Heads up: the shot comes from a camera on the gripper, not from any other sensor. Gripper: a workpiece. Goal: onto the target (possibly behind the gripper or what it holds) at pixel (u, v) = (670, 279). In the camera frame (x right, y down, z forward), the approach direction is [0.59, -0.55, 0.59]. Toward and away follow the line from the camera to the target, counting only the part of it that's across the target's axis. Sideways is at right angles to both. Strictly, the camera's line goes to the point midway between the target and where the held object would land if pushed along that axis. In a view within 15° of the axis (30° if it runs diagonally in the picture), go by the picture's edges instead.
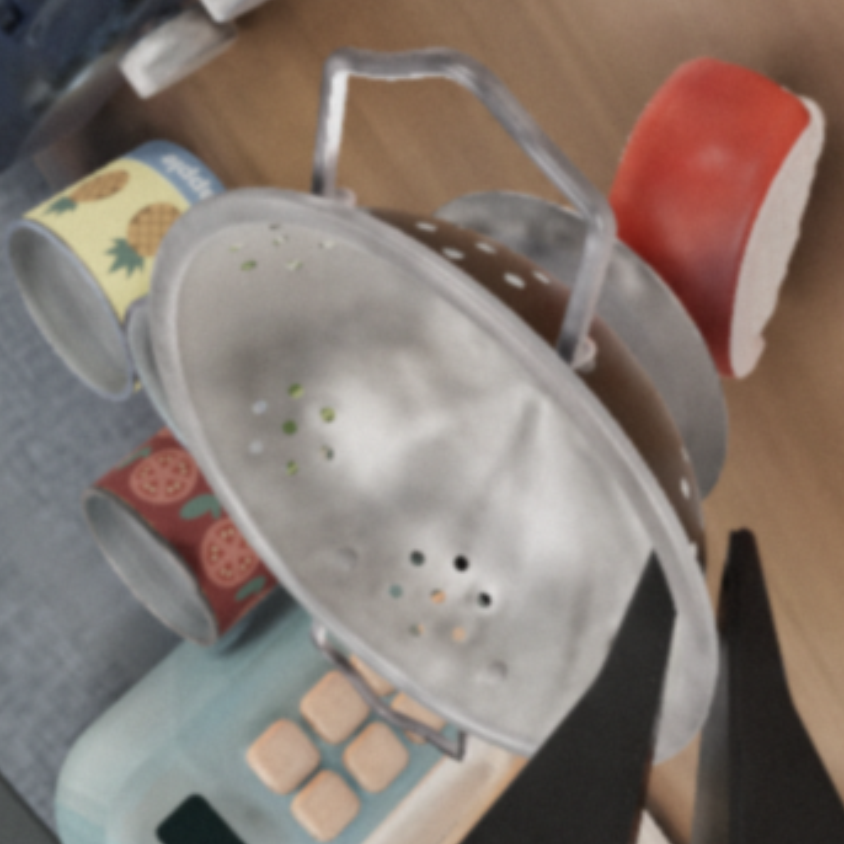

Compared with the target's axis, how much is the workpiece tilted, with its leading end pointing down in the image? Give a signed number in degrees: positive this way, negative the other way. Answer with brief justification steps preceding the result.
Leading end at (557, 366)
30 mm back along its center line: (432, 485)
If it were straight, that would be at (432, 485)
The difference has a component of 0.7 px down in the image
At about 7.23 px/mm, that's 0.7 / 7.23 = 0.1 mm
Its back end leans asin(0.1 / 30) = 0° that way
So: 0
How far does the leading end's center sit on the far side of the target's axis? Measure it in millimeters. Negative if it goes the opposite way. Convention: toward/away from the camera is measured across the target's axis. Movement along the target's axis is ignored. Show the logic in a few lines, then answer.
Leading end at (557, 366), target at (670, 279)
Gap along the axis ≈ 26.0 mm
Pushed straight on, it lands at (646, 282)
Its miss has a component of 19.1 px away from the camera
Scale that way ≈ 4.19 px/mm
Offset = 19.1 / 4.19 = 4.6 mm
So: 4.6
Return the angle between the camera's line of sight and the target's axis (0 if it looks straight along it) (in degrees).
45°
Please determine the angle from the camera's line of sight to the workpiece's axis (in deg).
52°
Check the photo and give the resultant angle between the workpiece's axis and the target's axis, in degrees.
0°
